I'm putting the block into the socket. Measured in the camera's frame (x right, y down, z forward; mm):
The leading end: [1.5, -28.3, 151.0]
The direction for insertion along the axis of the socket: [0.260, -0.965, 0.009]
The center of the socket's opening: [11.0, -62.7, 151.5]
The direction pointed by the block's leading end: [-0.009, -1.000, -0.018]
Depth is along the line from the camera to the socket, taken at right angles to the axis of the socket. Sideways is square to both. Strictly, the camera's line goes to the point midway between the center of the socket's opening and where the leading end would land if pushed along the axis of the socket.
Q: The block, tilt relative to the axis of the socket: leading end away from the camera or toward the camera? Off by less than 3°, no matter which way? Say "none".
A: none
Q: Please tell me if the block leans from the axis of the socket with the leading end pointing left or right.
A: left
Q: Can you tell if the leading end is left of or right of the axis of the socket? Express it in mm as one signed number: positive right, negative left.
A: 0
